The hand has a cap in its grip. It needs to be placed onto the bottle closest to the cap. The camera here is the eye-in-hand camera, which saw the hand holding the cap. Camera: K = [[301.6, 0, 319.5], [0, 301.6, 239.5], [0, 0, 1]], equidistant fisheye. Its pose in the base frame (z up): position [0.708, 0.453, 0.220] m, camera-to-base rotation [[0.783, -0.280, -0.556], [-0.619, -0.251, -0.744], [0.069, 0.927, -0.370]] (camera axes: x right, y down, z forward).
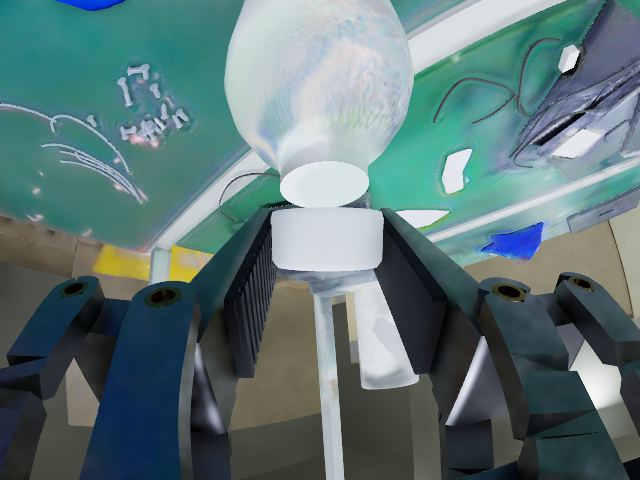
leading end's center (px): (327, 213)
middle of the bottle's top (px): (324, 187)
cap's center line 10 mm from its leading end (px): (327, 244)
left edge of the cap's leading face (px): (272, 213)
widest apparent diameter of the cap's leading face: 111 px
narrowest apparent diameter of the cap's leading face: 10 px
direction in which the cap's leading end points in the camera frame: [0.00, -1.00, 0.00]
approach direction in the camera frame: [-0.07, -0.93, 0.37]
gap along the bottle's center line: 9.7 mm
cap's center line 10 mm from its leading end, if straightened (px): (329, 242)
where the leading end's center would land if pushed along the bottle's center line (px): (324, 187)
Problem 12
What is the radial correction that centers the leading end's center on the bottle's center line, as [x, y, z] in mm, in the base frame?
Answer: [-0.1, -0.1, 0.0]
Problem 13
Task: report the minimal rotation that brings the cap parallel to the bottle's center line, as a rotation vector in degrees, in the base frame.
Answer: [-15, 16, 0]
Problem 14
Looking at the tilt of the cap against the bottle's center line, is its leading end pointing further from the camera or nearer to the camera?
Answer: nearer
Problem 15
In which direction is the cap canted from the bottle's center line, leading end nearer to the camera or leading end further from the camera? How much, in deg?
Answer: 21.7 deg nearer
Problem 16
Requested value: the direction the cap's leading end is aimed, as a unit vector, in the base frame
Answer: [0.28, 0.25, -0.93]
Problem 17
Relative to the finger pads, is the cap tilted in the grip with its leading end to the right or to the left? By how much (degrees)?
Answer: 0.1 deg right
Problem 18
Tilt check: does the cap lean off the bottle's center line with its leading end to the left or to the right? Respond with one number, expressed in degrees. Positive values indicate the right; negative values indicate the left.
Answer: 4.9
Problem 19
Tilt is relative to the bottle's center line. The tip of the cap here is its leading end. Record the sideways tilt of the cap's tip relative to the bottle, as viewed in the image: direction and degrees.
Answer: Right, 4.9°
